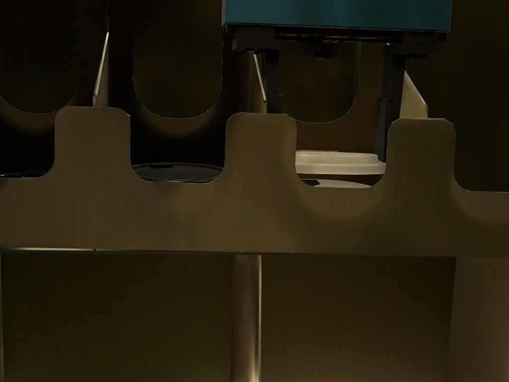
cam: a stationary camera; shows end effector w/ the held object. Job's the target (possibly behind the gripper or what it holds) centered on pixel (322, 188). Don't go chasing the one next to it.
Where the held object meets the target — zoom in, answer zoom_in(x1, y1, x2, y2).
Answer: zoom_in(220, 60, 440, 280)
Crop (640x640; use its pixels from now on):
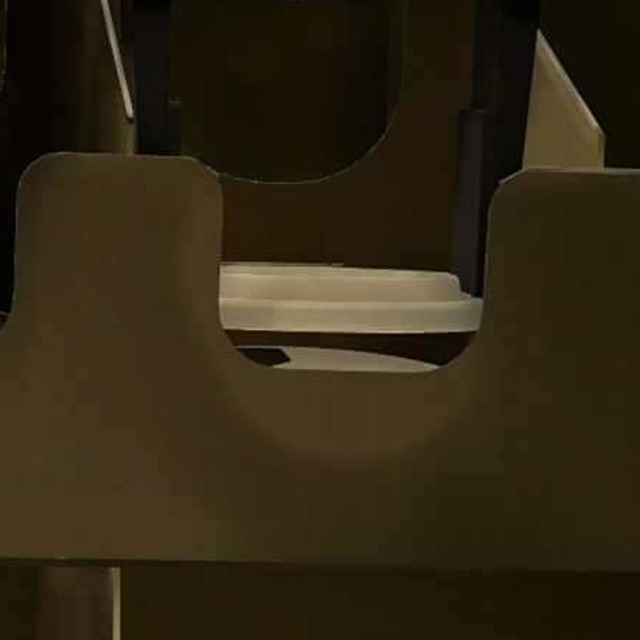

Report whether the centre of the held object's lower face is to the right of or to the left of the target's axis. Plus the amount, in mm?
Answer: left, 0.9 mm

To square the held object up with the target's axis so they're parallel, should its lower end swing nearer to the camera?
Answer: no

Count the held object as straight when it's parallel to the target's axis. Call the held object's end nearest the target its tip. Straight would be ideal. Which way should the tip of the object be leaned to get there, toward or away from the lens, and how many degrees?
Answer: Away from the lens, 6°

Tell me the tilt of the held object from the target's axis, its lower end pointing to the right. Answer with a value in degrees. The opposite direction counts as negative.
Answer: 1

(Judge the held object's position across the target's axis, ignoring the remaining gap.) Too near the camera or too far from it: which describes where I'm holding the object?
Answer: Too far from it.

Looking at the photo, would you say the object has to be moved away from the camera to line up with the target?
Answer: No
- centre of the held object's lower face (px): (295, 321)
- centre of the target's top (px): (296, 373)
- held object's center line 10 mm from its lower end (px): (296, 279)
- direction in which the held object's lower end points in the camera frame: [-0.02, 1.00, 0.07]
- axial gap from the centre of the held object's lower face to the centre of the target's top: 11.7 mm
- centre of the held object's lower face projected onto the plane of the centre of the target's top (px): (293, 370)
